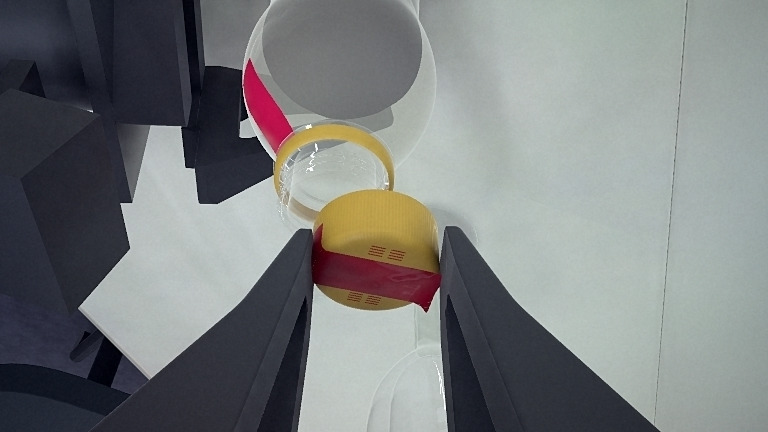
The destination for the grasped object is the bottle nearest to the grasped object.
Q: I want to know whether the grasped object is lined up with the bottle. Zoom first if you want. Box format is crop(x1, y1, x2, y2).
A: crop(260, 90, 570, 400)
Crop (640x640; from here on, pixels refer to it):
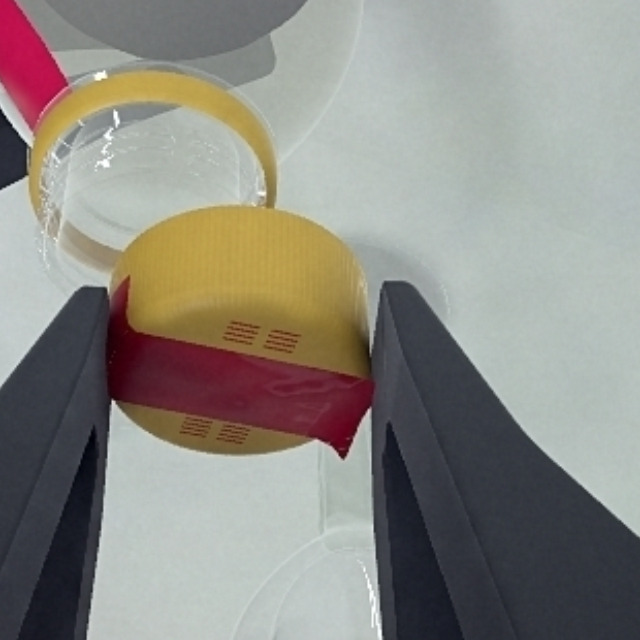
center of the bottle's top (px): [149, 257]
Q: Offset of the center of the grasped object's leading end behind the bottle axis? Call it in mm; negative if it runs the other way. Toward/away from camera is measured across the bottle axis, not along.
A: 1
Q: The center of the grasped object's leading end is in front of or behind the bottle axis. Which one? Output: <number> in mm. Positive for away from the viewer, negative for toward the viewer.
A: 1
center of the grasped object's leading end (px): [238, 296]
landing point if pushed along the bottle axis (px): [238, 269]
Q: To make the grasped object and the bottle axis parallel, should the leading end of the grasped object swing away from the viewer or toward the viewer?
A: away
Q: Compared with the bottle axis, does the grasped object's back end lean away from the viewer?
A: yes
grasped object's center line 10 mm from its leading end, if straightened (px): [238, 361]
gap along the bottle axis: 5 mm
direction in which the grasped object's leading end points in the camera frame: [0.00, -0.73, 0.69]
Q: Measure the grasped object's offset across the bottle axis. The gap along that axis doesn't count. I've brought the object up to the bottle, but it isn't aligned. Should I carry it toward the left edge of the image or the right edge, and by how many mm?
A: The left edge, 11 mm
